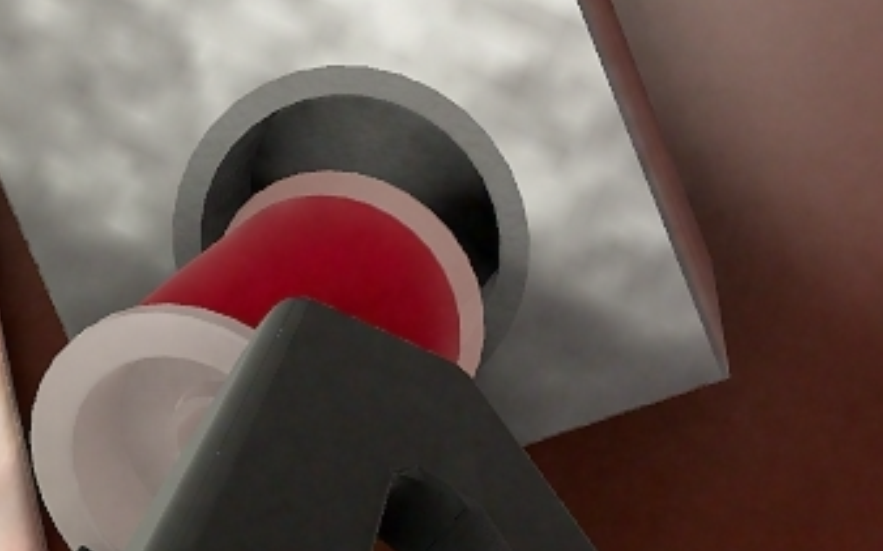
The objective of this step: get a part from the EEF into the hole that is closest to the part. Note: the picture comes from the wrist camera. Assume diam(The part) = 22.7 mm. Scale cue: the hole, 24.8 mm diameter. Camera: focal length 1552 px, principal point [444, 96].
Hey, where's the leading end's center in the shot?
[349, 304]

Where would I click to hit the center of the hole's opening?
[348, 244]

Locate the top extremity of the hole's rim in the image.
[346, 94]

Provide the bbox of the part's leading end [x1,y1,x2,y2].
[219, 168, 487, 433]

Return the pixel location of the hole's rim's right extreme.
[500, 249]

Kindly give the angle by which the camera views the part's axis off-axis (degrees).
33 degrees

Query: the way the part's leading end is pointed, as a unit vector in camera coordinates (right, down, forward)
[0.32, -0.28, 0.91]

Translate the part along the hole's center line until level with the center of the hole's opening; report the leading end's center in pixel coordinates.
[360, 286]

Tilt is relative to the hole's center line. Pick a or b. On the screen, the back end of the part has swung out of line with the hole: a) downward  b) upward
a

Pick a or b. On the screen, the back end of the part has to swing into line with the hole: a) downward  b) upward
b

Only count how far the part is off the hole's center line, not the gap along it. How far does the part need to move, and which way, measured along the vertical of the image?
3.5 mm toward the top

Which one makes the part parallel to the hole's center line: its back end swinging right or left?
Right

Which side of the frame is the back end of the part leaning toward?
Left

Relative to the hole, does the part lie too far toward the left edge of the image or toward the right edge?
It lies too far toward the right edge.

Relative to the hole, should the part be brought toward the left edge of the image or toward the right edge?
It should be brought toward the left edge.

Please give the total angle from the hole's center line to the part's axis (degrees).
13 degrees
